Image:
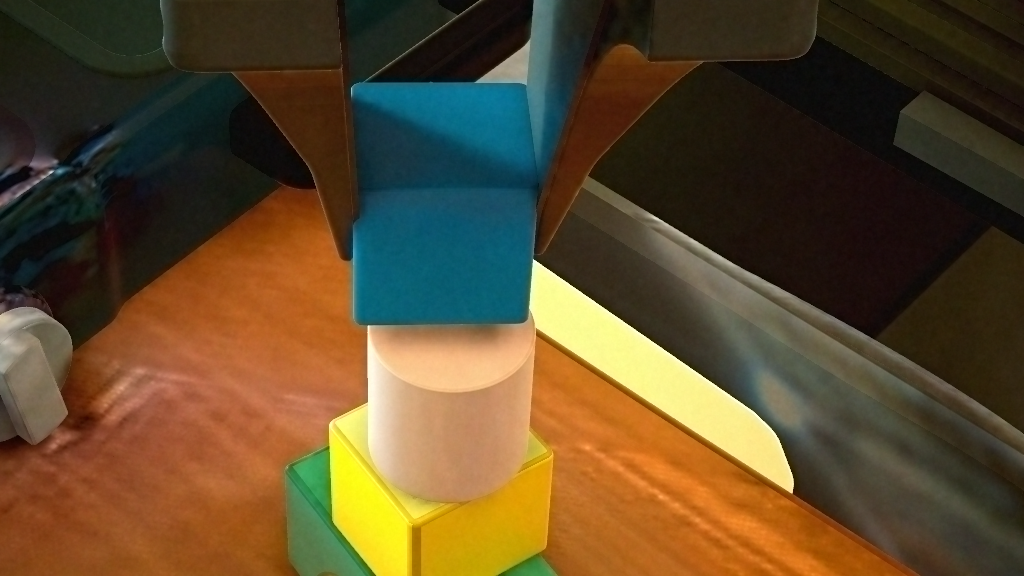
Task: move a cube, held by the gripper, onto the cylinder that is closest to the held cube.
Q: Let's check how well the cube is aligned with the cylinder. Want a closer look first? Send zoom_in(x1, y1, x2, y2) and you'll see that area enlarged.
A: zoom_in(260, 0, 650, 390)
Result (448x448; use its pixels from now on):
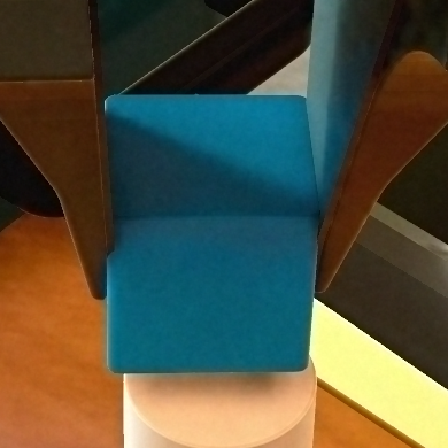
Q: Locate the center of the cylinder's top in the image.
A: [220, 376]
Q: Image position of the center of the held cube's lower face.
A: [204, 309]
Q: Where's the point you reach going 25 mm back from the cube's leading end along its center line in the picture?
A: [208, 175]
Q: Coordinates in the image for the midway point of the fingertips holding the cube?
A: [215, 281]
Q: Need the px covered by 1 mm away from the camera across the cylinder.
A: 4.9
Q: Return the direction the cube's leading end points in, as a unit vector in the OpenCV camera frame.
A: [-0.04, 0.75, 0.65]
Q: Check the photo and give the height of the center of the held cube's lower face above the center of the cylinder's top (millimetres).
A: 5.5 mm
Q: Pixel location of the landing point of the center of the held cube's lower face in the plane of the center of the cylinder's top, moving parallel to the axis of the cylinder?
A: [204, 334]
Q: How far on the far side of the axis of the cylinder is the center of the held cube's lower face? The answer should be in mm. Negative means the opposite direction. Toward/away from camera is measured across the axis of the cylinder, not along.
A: 8.4
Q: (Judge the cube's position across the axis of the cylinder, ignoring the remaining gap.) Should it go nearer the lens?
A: Yes
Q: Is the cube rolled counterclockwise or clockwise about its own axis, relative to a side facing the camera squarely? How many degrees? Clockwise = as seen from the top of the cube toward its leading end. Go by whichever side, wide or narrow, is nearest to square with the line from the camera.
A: counterclockwise, 3°
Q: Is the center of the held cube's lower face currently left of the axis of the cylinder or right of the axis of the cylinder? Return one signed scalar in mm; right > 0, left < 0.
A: -2.6
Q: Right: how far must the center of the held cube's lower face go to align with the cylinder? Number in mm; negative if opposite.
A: 2.6
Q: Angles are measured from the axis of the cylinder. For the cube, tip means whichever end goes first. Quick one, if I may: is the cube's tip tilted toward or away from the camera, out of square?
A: Toward
